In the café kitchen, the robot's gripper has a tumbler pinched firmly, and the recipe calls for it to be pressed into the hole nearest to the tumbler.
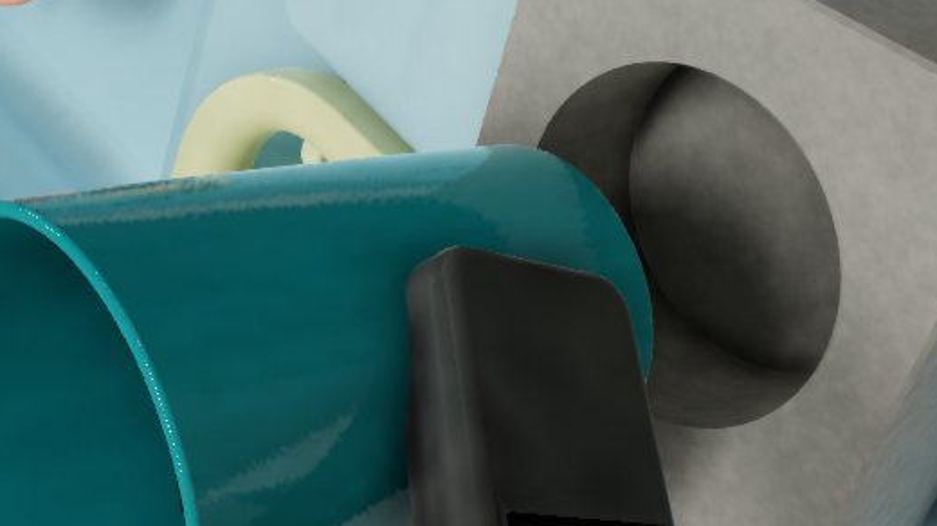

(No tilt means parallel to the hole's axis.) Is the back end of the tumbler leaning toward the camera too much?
No
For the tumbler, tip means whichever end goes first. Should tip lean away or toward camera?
away
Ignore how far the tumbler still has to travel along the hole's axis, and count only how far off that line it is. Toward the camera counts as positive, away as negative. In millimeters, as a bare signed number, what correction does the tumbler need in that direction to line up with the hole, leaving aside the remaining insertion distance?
10
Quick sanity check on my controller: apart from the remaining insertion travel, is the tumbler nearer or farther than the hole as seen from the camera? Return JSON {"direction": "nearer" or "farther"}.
{"direction": "farther"}
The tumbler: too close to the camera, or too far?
Too far
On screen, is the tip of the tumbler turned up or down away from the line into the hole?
down
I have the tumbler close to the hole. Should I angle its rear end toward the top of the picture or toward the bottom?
Bottom
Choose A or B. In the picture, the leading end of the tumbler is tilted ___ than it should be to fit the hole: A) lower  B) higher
A
